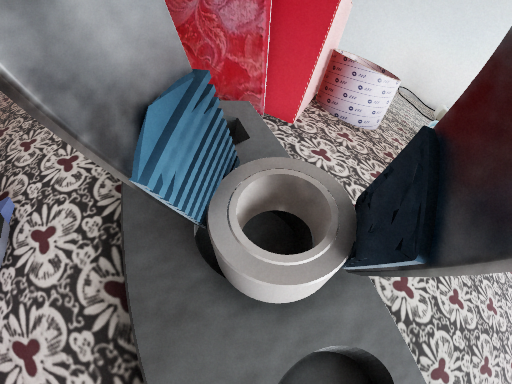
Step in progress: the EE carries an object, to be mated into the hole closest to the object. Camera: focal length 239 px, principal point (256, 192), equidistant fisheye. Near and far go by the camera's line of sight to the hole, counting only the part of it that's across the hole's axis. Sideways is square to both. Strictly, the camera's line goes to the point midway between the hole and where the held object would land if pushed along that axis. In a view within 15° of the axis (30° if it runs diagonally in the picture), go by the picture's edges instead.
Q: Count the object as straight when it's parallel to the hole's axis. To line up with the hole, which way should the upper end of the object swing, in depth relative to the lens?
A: Away from the lens
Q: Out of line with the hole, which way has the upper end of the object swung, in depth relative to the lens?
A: Toward the lens
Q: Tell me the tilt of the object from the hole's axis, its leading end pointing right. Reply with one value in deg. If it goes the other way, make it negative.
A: 7
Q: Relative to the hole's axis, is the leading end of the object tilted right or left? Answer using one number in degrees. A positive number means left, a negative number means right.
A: -7
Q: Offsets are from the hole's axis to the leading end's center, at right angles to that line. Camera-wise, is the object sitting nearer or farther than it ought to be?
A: nearer
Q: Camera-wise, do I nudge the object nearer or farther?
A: farther
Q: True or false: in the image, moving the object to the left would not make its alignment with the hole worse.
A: True
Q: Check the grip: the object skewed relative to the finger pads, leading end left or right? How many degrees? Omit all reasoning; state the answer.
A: 0°
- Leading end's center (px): (277, 242)
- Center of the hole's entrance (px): (255, 230)
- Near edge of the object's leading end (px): (254, 299)
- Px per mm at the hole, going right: 2.8
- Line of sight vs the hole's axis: 37°
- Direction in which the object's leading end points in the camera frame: [-0.03, 0.61, 0.79]
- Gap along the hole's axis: 6.6 mm
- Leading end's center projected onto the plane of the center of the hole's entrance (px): (271, 252)
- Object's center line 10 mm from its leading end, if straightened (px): (287, 223)
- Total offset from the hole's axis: 10.1 mm
